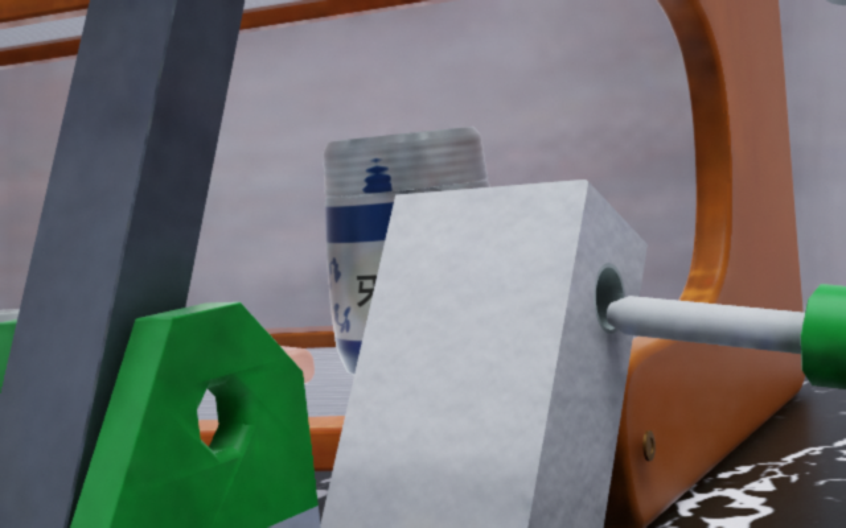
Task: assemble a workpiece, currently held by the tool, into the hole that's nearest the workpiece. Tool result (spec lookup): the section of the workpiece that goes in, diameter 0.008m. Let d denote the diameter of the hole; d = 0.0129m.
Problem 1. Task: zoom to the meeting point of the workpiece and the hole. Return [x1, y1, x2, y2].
[550, 220, 750, 420]
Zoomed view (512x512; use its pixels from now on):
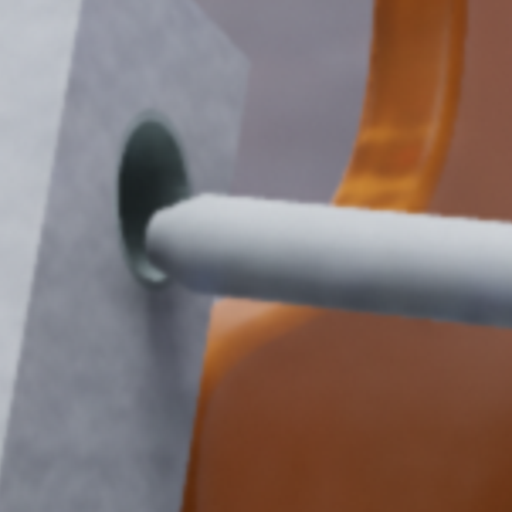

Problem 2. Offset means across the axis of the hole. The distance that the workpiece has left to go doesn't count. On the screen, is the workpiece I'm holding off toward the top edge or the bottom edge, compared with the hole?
bottom

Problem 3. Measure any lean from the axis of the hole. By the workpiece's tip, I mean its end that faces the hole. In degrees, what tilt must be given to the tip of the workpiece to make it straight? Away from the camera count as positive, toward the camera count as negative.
+2°

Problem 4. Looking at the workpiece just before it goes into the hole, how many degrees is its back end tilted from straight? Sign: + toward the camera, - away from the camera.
-2°

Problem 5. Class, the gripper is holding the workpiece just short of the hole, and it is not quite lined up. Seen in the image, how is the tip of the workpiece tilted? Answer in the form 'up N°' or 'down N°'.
up 7°

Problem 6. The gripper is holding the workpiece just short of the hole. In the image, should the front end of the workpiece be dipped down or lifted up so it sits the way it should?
down

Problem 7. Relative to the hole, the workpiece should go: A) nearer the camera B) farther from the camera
B

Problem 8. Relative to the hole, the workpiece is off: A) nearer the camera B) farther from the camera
A

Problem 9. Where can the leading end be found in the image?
(155, 239)

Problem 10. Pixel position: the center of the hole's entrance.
(153, 200)

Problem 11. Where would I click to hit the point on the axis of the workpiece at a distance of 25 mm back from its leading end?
(454, 270)

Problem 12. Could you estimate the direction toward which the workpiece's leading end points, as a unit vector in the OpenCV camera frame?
[-0.85, -0.08, 0.51]

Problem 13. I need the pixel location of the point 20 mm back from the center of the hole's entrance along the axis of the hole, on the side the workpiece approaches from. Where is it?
(387, 192)

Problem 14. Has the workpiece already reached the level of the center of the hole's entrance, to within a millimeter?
yes

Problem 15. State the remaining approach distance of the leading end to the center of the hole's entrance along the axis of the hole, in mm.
1 mm

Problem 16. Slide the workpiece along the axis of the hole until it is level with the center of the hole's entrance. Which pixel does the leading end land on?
(148, 239)
